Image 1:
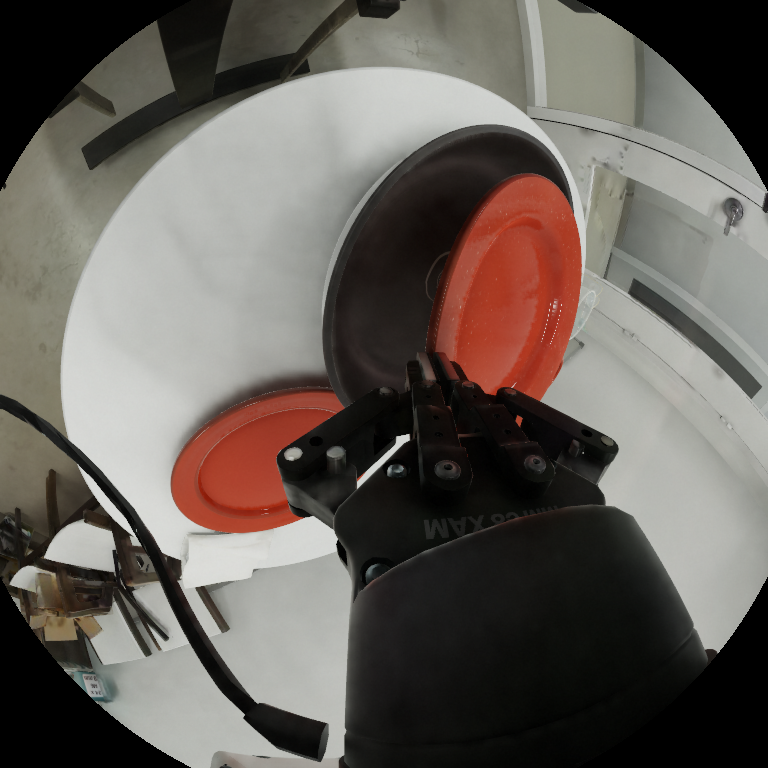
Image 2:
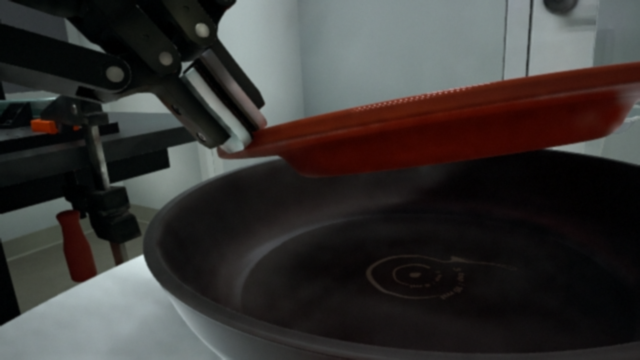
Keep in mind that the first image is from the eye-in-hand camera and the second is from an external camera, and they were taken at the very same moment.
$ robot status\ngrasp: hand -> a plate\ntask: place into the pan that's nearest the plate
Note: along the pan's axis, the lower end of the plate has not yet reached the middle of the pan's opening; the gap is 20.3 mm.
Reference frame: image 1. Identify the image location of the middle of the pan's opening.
[487, 304]
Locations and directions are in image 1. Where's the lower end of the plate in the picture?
[510, 319]
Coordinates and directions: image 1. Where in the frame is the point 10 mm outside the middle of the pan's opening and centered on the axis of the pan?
[495, 309]
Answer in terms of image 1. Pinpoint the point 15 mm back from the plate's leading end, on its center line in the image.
[524, 324]
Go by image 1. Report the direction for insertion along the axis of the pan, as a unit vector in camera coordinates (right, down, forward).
[-0.53, -0.61, 0.59]
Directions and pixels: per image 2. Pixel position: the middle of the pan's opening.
[421, 193]
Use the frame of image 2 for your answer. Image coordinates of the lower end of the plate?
[444, 157]
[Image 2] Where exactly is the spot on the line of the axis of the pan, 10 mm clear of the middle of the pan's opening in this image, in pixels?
[421, 177]
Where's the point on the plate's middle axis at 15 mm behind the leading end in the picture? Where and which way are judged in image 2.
[440, 132]
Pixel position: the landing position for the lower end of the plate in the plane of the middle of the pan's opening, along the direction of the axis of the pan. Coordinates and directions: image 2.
[443, 190]
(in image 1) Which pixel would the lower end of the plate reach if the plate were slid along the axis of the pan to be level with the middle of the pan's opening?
[494, 308]
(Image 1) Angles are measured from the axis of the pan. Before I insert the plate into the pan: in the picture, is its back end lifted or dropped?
Lifted
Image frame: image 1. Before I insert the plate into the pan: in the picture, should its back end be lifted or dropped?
Dropped
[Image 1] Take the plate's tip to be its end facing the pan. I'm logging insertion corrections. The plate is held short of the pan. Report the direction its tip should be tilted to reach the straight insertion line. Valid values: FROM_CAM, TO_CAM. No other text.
TO_CAM
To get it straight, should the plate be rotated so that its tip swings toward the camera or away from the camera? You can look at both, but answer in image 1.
Toward the camera
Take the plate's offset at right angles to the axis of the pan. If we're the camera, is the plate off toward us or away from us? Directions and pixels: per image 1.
away from us
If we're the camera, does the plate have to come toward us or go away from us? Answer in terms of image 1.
toward us
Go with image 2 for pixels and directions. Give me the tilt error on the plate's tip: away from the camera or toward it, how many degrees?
Toward the camera, 11°
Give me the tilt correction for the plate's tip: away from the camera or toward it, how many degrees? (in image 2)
Away from the camera, 11°
